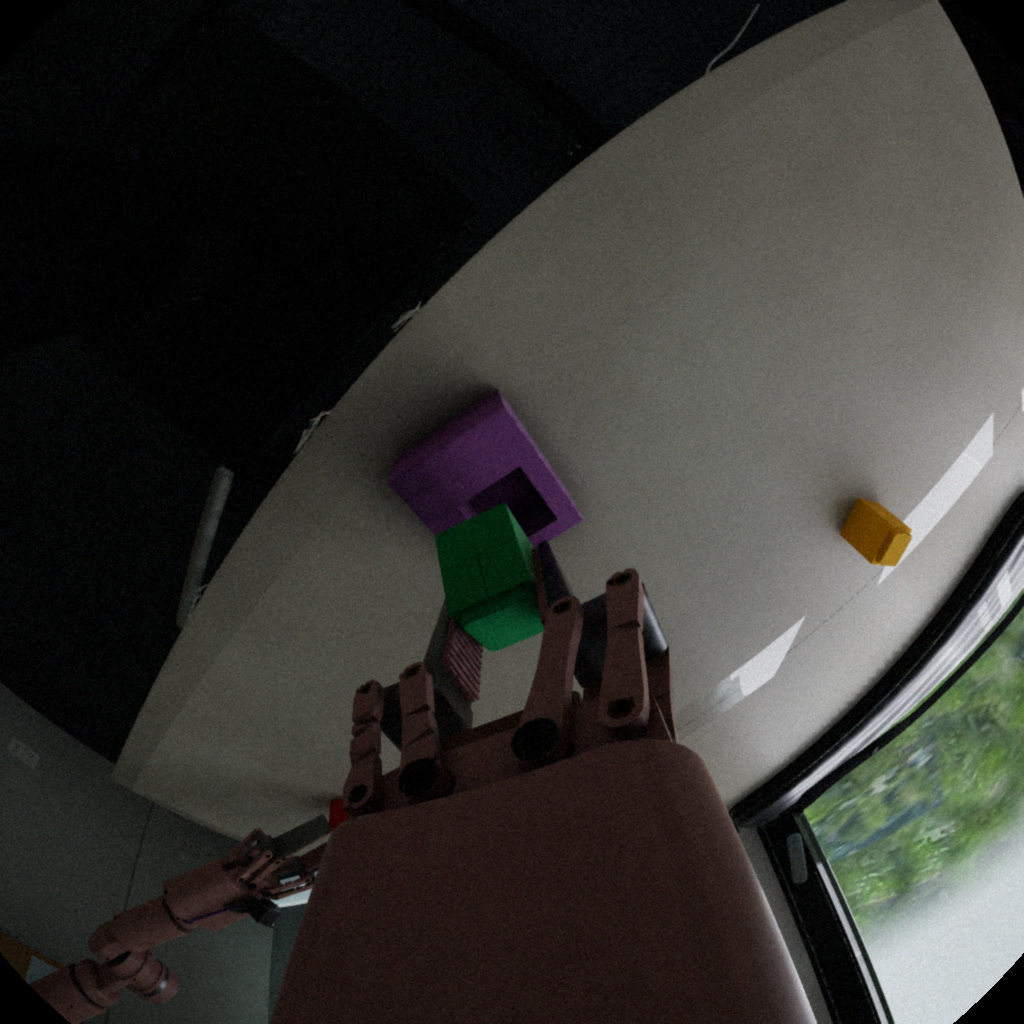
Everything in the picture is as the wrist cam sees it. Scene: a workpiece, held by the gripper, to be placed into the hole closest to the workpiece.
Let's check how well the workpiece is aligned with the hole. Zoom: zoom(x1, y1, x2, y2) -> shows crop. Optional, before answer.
zoom(330, 380, 600, 650)
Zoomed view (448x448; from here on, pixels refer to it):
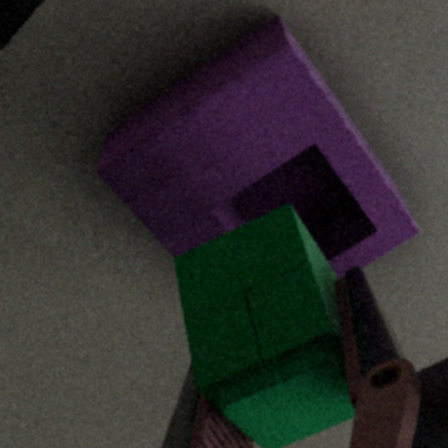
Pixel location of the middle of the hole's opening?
(296, 220)
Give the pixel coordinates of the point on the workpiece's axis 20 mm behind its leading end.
(274, 328)
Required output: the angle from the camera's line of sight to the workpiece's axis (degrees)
49
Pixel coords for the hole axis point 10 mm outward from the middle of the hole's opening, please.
(300, 240)
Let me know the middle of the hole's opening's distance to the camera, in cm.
21.3 cm
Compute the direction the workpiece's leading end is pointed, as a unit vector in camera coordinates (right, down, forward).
[-0.24, -0.69, 0.69]
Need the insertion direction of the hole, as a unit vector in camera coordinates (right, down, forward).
[-0.12, -0.50, 0.86]
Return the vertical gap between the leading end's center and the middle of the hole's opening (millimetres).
20
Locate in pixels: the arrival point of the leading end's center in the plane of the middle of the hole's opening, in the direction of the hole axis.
(252, 226)
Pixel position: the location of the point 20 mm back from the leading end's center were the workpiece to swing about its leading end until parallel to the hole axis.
(264, 314)
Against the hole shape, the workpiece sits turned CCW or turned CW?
CW
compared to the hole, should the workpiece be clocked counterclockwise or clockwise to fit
counterclockwise
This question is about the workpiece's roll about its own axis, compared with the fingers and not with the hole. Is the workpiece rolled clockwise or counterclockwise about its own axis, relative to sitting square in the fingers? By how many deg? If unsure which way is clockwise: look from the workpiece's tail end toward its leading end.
1 degree clockwise
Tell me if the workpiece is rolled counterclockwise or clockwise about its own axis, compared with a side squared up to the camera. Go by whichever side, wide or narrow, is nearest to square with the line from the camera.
counterclockwise
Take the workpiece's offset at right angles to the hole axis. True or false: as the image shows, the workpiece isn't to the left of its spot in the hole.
False
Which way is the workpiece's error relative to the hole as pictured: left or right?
Left
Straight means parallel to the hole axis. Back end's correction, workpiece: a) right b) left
b
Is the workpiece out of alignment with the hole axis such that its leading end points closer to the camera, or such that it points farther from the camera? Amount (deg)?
15 degrees closer
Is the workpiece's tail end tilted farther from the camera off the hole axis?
yes
